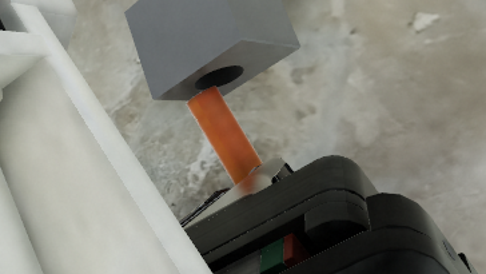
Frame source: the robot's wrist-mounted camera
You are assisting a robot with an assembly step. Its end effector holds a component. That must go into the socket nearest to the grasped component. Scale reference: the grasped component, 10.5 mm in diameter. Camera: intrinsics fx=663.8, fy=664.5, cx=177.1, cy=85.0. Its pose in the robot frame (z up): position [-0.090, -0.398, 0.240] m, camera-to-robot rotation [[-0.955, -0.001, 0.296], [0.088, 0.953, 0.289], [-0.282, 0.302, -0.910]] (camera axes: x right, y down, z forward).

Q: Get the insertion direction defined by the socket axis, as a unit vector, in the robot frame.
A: [0.39, -0.78, -0.49]

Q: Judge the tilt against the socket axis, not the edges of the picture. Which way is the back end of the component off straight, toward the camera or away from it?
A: Away from the camera, by 14°.

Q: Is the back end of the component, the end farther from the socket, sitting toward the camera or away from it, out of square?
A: Away from it

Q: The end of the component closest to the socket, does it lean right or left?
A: It leans left.

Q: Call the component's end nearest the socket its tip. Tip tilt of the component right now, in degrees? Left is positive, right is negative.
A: +11°

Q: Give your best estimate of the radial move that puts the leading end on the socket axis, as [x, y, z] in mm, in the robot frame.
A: [-6.3, -1.7, -2.3]

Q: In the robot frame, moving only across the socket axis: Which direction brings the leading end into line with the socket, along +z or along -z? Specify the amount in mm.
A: -z, 2.3 mm

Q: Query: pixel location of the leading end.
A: (199, 93)

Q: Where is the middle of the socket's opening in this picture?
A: (219, 78)

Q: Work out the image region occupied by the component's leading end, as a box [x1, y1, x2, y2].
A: [184, 84, 214, 102]

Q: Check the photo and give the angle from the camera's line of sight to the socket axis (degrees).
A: 71°

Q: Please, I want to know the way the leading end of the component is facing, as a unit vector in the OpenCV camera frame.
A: [-0.51, -0.85, 0.10]

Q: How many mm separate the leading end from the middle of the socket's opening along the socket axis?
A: 2.5 mm

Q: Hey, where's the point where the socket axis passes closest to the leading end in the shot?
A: (221, 85)

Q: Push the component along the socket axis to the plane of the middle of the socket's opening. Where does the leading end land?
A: (197, 85)

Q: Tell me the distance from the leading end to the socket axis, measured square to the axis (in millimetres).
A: 6.9 mm
